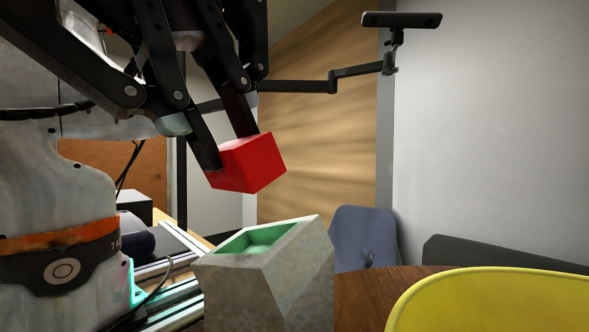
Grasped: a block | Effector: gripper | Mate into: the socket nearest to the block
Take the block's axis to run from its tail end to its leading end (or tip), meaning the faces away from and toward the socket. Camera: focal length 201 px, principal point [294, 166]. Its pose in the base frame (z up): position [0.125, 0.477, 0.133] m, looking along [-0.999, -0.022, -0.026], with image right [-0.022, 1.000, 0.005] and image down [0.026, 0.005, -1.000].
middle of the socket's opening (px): [252, 238]
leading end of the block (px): [246, 181]
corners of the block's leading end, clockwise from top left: [211, 189], [242, 171], [288, 171], [254, 195]
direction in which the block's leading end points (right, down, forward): [0.34, 0.89, 0.30]
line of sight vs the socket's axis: 76 degrees
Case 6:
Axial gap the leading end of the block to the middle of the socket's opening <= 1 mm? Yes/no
no
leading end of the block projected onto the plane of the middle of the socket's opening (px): [268, 227]
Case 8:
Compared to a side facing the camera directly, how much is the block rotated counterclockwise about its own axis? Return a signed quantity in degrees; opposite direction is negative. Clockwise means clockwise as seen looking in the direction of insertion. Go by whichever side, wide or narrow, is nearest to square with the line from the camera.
27
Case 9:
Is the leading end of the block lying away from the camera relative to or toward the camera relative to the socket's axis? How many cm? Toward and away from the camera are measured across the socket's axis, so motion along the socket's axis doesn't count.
Can't tell exactly from this view: probably between 0.10 cm away and 1.30 cm away. A closer look or another angle would help.
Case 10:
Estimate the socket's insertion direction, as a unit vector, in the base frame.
[0.00, 0.42, -0.91]
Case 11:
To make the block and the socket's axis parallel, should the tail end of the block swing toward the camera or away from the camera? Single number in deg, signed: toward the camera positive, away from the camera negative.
-17
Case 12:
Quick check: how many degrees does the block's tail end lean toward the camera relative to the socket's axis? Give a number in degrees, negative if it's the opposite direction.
17
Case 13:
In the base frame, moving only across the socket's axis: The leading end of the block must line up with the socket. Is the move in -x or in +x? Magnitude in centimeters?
1.09 cm +x
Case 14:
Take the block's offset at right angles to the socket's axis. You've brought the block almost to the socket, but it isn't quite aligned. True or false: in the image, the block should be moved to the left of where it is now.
True
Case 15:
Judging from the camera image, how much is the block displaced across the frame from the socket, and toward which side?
12.6 mm toward the right
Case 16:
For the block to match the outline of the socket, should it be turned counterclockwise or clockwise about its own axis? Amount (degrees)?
9 degrees counterclockwise
